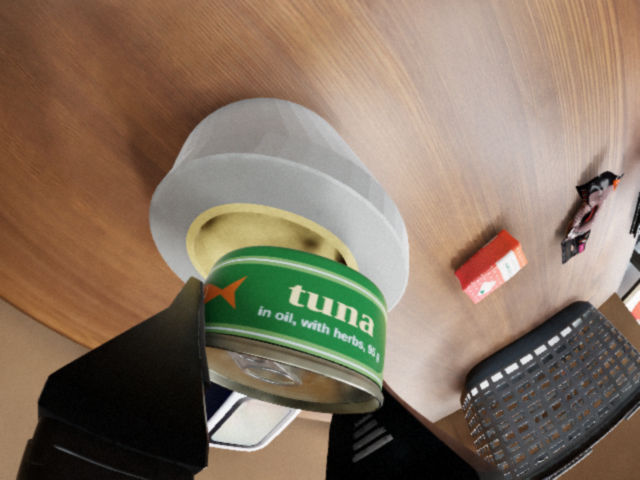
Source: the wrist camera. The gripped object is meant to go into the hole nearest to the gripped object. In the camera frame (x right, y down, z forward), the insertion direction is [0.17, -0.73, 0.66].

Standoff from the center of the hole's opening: 19.5 mm
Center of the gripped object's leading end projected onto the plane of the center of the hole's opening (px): [306, 264]
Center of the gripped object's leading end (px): [296, 301]
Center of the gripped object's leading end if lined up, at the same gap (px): [256, 307]
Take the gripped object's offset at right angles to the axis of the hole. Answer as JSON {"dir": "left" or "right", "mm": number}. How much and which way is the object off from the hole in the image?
{"dir": "right", "mm": 15.3}
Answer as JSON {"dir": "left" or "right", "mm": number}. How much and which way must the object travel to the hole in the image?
{"dir": "left", "mm": 15.3}
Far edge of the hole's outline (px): [261, 308]
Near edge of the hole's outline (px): [281, 216]
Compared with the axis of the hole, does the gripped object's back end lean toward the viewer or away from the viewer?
Away
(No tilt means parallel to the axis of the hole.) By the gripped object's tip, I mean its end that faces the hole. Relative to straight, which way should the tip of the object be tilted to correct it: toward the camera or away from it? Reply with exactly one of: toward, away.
away
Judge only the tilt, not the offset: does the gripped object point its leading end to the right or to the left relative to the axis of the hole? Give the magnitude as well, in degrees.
0°
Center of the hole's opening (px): [268, 272]
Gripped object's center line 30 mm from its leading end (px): [277, 372]
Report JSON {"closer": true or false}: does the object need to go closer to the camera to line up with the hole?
{"closer": false}
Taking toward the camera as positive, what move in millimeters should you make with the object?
-15.3 mm
